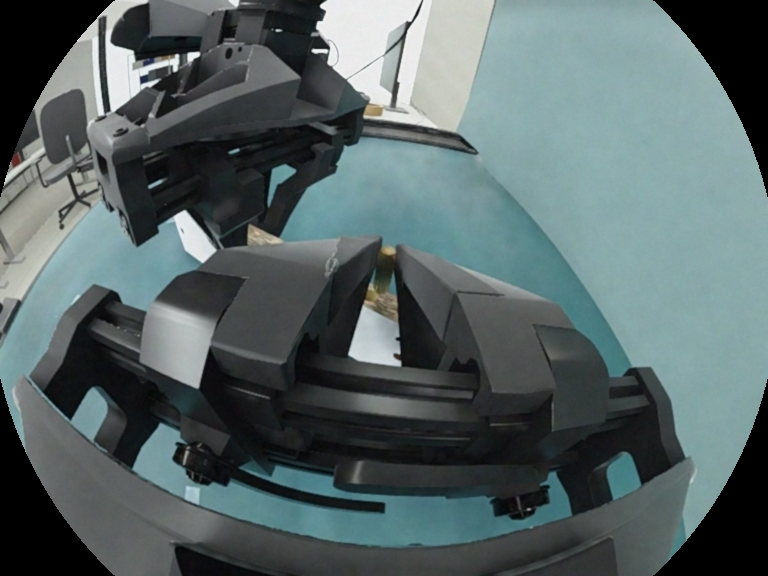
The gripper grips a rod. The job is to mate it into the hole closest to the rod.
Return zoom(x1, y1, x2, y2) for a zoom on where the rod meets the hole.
zoom(330, 220, 430, 320)
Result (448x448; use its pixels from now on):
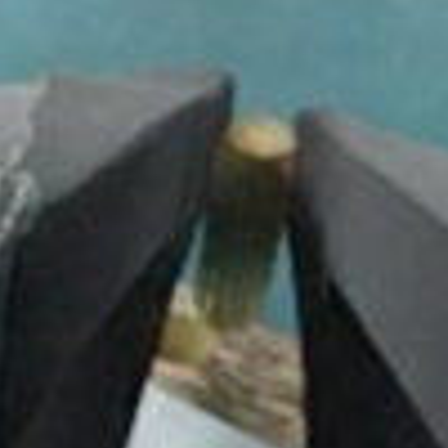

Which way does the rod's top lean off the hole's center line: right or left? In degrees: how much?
left, 1°

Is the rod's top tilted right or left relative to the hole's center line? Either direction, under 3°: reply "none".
none

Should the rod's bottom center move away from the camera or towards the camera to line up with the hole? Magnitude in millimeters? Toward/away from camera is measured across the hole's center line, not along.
away, 1.7 mm

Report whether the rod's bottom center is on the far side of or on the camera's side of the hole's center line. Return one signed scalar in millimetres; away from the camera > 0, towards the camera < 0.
-1.7

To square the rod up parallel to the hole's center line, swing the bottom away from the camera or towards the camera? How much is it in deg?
towards, 1°
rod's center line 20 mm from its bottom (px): (254, 172)
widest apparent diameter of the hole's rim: 73 px
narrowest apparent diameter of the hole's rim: 54 px
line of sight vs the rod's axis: 43°
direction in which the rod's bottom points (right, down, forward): [-0.15, 0.68, 0.72]
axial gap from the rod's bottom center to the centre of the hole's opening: 6.9 mm
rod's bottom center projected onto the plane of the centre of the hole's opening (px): (216, 358)
